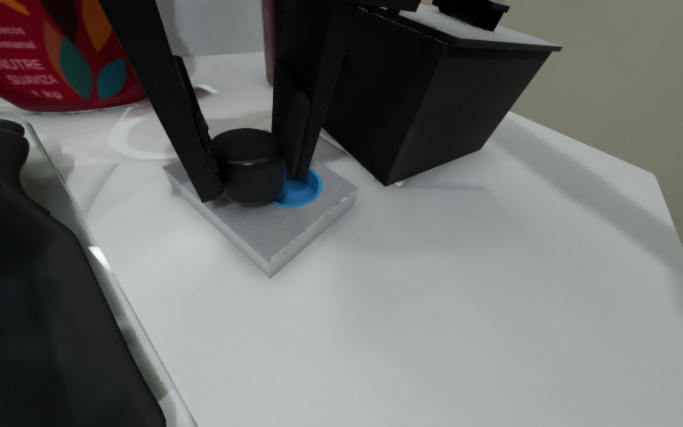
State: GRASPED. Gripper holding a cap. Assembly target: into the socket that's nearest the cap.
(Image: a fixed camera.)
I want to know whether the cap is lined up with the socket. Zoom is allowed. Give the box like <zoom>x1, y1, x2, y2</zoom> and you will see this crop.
<zoom>80, 60, 340, 320</zoom>
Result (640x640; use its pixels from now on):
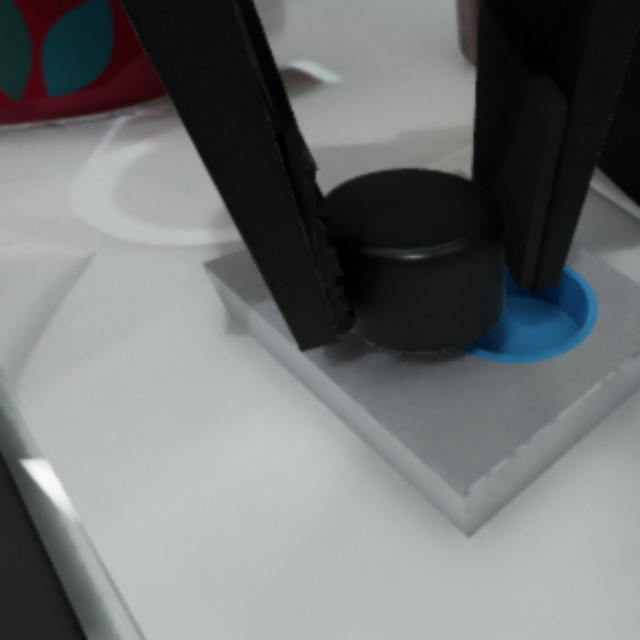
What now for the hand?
Swing the cap's back end 3° nearer to the camera, pivoting on its bottom. Move the cap 2.0 cm to the right and 0.7 cm further from the camera. Then push it straight in.
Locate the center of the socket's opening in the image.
[515, 301]
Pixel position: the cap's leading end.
[427, 301]
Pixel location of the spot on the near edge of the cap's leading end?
[426, 354]
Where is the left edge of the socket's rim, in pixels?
[437, 303]
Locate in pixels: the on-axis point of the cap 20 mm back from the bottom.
[413, 220]
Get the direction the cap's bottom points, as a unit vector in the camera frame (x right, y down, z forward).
[-0.14, 0.69, 0.71]
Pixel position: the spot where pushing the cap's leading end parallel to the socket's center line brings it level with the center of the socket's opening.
[431, 325]
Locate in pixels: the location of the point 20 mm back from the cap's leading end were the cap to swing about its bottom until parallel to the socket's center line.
[415, 223]
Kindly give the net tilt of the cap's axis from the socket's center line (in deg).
3°
